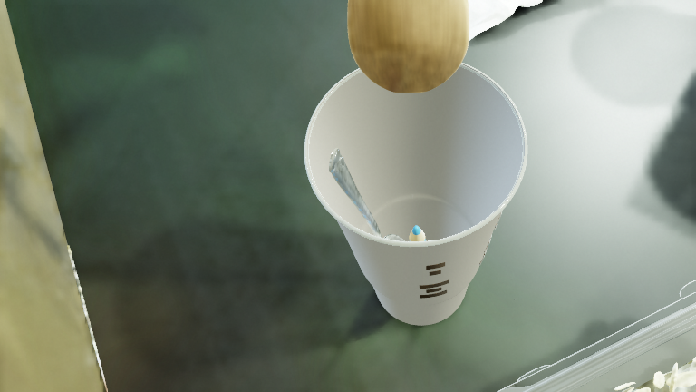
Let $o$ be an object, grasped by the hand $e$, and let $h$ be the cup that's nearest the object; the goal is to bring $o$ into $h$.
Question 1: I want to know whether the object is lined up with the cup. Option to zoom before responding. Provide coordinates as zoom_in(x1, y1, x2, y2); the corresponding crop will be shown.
zoom_in(170, 0, 530, 360)
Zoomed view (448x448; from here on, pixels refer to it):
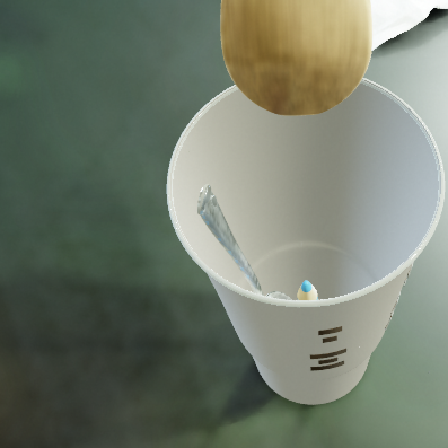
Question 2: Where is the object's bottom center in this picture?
(299, 111)
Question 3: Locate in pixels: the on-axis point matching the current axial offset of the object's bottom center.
(301, 145)
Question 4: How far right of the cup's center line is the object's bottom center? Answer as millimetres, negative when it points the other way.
-0.3
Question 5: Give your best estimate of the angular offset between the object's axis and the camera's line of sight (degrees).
42.8
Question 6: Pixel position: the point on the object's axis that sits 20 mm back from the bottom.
(297, 69)
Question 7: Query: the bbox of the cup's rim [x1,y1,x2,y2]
[171, 71, 438, 300]
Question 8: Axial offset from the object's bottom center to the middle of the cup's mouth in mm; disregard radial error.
21.0 mm
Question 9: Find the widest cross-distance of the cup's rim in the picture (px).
267
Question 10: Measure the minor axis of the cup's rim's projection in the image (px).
228
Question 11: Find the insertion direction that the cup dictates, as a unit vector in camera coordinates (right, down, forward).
[0.10, 0.46, 0.88]
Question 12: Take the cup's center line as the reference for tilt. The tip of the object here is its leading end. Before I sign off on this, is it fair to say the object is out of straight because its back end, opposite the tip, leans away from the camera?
Yes
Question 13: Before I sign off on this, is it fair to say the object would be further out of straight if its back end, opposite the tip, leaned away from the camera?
Yes
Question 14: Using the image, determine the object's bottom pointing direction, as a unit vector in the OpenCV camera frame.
[0.09, 0.57, 0.81]
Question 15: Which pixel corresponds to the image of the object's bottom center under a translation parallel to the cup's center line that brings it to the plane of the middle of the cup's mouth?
(301, 145)
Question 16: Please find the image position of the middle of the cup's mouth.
(303, 178)
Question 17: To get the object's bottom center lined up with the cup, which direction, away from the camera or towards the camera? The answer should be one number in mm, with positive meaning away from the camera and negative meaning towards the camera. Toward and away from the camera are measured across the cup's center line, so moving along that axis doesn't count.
-13.9
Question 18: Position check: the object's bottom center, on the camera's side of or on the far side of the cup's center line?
Far side
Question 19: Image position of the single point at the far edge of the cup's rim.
(298, 70)
